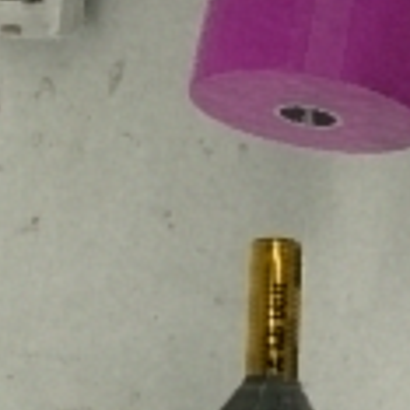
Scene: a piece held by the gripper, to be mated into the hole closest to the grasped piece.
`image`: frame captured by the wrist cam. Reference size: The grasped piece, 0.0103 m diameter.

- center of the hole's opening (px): (308,116)
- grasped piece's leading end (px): (276,242)
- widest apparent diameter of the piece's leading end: 53 px
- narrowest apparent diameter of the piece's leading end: 10 px
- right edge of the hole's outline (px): (337,121)
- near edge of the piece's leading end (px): (276,236)
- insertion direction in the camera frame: [0.17, -0.98, 0.12]
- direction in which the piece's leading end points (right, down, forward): [0.03, -0.99, 0.17]
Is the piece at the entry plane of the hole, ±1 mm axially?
no
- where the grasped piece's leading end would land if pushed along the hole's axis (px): (301,101)
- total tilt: 8 degrees
